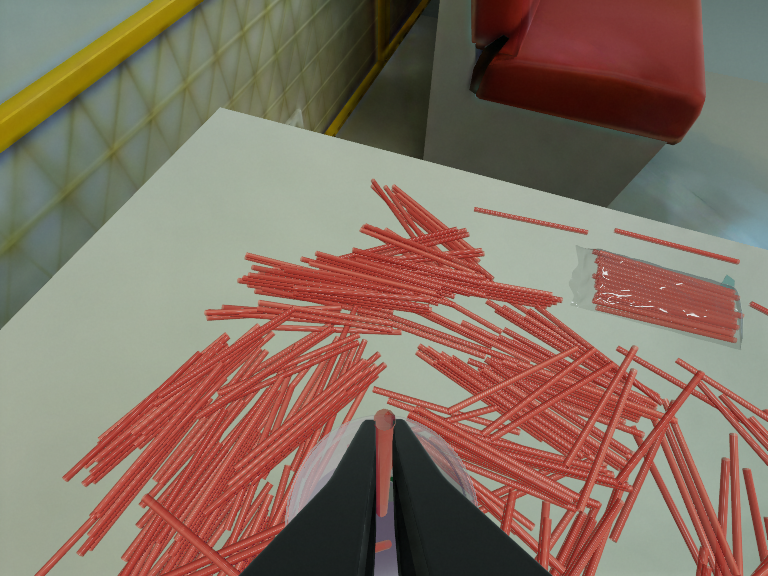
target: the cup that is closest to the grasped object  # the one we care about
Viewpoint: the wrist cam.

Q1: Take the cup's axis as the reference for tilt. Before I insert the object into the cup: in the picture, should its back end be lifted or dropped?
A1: Dropped

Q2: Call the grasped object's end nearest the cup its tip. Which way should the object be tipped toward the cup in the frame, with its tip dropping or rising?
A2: rising

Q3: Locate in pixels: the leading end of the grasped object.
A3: [381, 510]

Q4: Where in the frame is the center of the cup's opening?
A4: [382, 510]

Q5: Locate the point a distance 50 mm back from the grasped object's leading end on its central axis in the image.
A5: [382, 487]

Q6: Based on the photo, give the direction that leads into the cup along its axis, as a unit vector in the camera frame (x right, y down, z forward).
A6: [-0.01, 0.55, 0.84]

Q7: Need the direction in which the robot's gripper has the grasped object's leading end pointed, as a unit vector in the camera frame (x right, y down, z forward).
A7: [-0.01, 0.60, 0.80]

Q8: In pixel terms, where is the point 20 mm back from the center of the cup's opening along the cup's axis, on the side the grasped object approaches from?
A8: [383, 505]

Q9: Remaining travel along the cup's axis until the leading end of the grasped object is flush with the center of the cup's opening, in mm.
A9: Can't tell exactly from nearly end-on: probably 0 to 19 mm. A look from the side would settle it.

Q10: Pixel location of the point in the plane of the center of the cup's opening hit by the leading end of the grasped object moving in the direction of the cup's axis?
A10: [381, 511]
